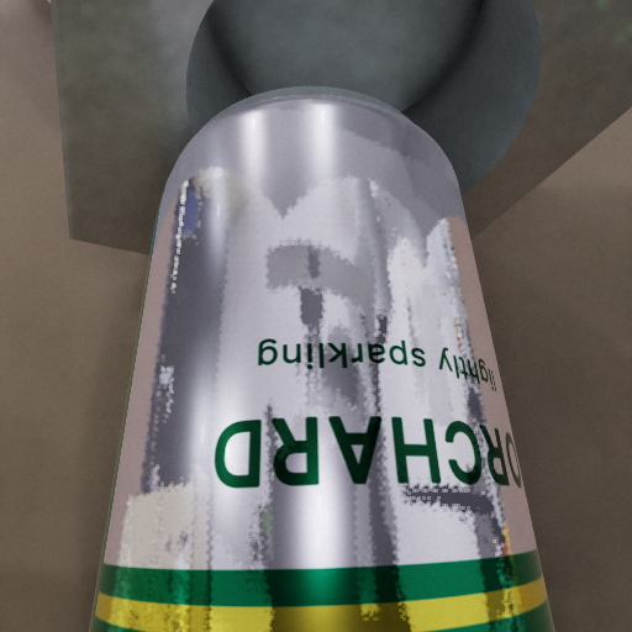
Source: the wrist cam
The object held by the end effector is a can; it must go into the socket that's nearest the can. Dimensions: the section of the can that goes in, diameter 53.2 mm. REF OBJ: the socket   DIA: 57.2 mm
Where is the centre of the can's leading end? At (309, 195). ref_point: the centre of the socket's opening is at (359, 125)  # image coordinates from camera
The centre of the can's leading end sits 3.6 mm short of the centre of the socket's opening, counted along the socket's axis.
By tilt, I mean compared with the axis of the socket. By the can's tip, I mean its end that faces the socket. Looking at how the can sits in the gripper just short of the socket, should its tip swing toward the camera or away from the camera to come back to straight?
Its tip should swing 3.1° away from the camera.
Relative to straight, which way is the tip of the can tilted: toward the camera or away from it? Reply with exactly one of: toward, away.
toward
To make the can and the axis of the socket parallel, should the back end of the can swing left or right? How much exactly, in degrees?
Right, 0.5°
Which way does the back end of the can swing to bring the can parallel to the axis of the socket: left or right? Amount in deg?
Right, 0.5°
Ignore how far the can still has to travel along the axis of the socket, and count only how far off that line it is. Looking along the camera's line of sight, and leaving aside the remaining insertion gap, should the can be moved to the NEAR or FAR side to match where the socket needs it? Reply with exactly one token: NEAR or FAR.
NEAR
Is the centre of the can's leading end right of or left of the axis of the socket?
Left
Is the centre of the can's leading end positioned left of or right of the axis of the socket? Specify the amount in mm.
Left, 10 mm
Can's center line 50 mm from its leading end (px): (316, 469)
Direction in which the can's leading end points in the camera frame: [-0.03, -0.91, 0.42]
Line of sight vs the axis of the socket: 38.6°
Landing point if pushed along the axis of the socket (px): (309, 181)
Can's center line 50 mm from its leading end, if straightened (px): (318, 466)
